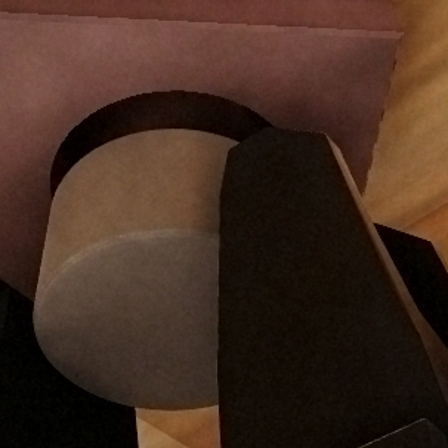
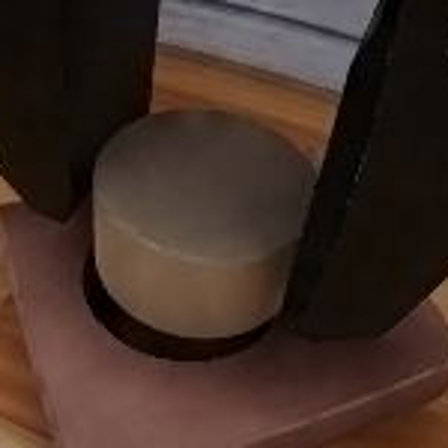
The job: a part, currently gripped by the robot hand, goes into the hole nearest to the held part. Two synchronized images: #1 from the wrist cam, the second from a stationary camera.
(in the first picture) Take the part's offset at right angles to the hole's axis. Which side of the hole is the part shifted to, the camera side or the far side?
The far side, 1.6 mm.
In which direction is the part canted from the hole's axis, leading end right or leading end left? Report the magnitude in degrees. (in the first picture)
1.2 degrees right
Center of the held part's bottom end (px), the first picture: (174, 219)
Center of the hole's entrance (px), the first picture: (174, 186)
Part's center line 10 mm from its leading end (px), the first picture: (172, 292)
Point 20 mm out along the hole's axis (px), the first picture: (174, 338)
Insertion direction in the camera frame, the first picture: [-0.04, -0.55, 0.83]
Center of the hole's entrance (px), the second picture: (183, 276)
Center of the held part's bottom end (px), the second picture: (197, 255)
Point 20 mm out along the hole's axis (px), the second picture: (200, 159)
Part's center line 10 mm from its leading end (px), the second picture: (205, 201)
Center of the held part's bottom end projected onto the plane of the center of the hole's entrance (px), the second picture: (194, 272)
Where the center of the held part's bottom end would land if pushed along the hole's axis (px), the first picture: (174, 196)
